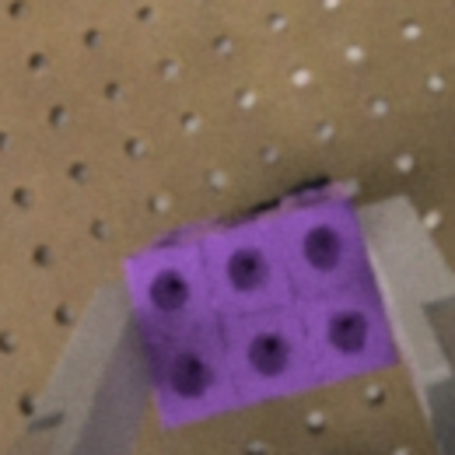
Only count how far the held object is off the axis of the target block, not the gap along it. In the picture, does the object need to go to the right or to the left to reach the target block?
It needs to go to the right.
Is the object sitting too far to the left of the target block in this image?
Yes
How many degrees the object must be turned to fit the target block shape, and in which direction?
9.6° counterclockwise
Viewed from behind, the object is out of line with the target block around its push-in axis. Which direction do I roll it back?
Counterclockwise
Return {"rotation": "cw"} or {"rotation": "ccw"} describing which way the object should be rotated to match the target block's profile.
{"rotation": "ccw"}
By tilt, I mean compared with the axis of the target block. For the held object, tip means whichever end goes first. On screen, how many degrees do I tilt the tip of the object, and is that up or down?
2.5°, down
